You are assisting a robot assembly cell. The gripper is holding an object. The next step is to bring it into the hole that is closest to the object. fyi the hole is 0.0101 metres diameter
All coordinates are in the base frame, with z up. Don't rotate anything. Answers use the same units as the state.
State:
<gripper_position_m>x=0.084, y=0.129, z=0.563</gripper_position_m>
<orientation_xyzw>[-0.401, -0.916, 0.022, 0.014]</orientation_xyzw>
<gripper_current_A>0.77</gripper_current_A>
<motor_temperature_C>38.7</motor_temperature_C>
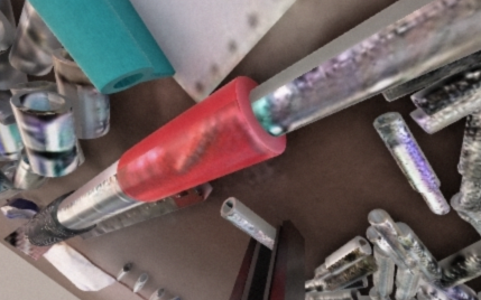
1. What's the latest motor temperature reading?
38.7 C

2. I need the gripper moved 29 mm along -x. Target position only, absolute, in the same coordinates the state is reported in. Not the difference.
x=0.055, y=0.129, z=0.563
